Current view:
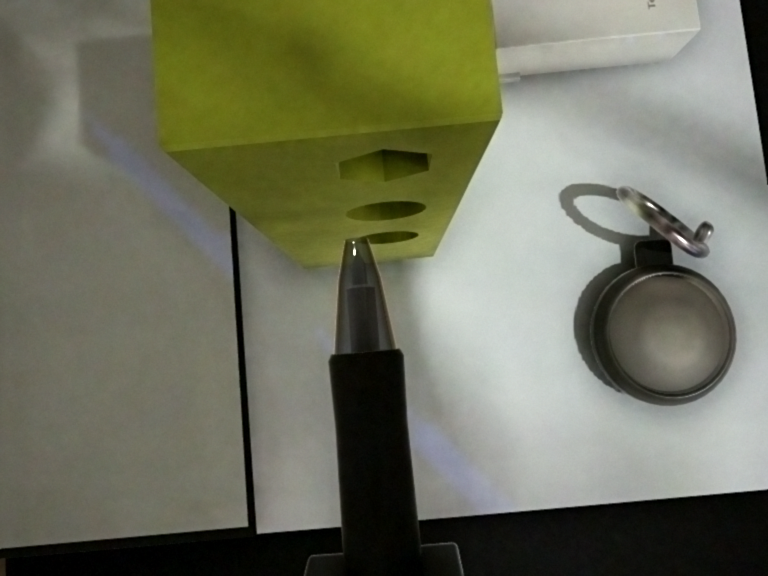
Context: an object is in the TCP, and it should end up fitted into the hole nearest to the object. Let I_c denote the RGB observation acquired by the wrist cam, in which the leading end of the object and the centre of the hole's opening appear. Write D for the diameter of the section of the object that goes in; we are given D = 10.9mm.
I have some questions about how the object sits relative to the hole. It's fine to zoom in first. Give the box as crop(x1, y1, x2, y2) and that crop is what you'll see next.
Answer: crop(190, 90, 580, 480)
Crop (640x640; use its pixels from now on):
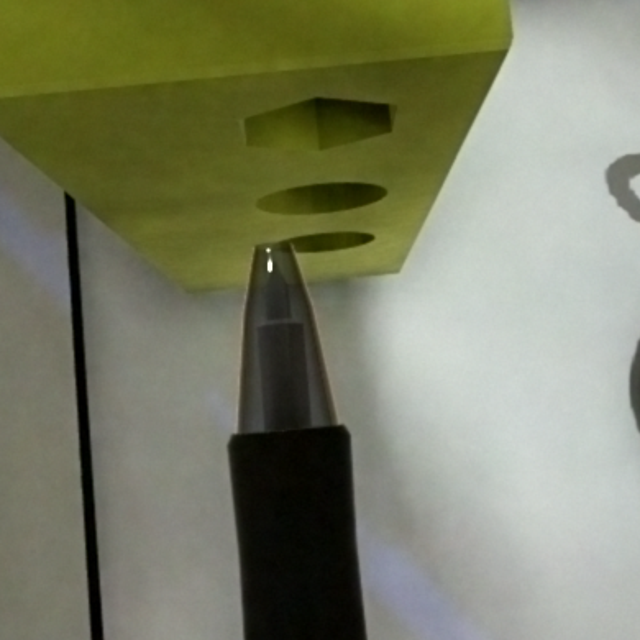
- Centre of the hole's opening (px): (321, 199)
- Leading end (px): (273, 245)
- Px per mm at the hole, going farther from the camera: 2.3
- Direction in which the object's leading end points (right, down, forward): [-0.09, -0.99, 0.09]
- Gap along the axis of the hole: 4.8 mm
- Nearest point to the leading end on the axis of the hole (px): (326, 247)
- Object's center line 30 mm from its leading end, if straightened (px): (302, 575)
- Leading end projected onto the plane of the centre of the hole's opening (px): (268, 195)

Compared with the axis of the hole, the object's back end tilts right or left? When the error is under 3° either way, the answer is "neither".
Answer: neither

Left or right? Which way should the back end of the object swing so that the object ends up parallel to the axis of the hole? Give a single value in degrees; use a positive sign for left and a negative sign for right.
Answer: 0

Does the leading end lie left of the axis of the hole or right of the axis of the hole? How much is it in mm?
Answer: Left, 5.0 mm

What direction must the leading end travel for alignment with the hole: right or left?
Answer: Right

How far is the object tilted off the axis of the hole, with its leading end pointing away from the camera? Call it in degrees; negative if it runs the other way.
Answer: 0

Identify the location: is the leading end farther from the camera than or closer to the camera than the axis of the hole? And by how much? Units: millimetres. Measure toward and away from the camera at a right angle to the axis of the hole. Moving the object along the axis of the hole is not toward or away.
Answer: Closer, 3.8 mm

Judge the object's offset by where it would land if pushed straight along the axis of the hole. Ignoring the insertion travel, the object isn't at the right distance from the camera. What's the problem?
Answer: It's too close to the camera.
